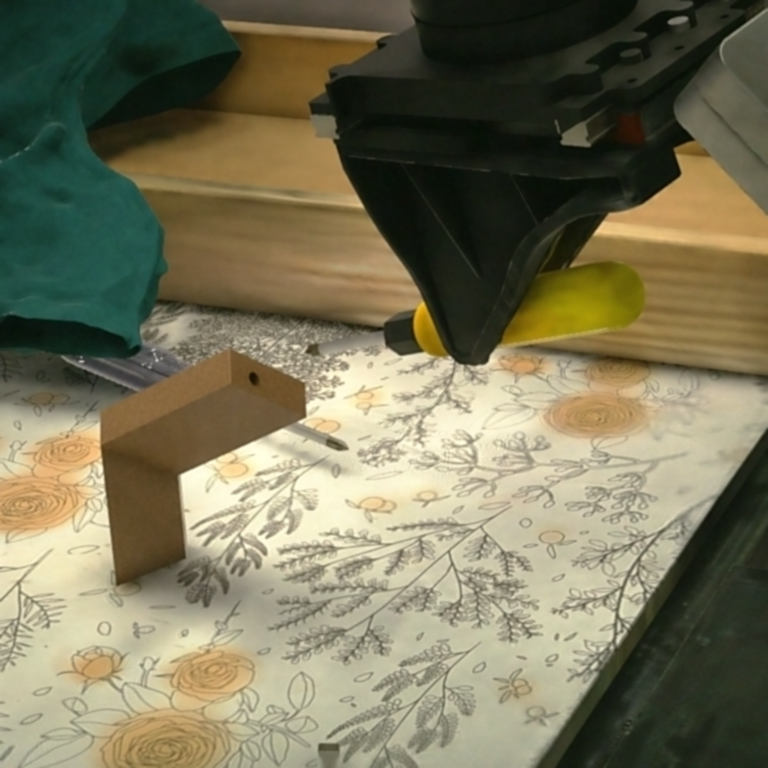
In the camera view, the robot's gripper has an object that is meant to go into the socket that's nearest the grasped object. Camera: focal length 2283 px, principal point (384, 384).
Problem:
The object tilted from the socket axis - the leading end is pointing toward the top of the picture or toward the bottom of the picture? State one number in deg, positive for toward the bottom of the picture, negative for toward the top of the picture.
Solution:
-9
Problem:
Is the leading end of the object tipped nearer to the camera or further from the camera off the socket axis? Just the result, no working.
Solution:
further
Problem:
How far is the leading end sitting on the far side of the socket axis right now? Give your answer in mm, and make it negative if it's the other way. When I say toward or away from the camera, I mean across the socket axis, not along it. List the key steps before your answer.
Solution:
Leading end at (306, 351), socket at (254, 379)
Gap along the axis ≈ 21.6 mm
Pushed straight in, it lands at (257, 374)
Its miss has a component of 4.7 px further from the camera
Scale that way ≈ 1.88 px/mm
Offset = 4.7 / 1.88 = 2.5 mm
So: 2.5
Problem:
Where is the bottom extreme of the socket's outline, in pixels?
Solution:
(257, 386)
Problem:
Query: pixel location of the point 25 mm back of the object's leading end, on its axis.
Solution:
(355, 342)
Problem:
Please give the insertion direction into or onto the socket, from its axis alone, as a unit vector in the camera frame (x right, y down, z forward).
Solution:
[-0.75, 0.34, 0.57]
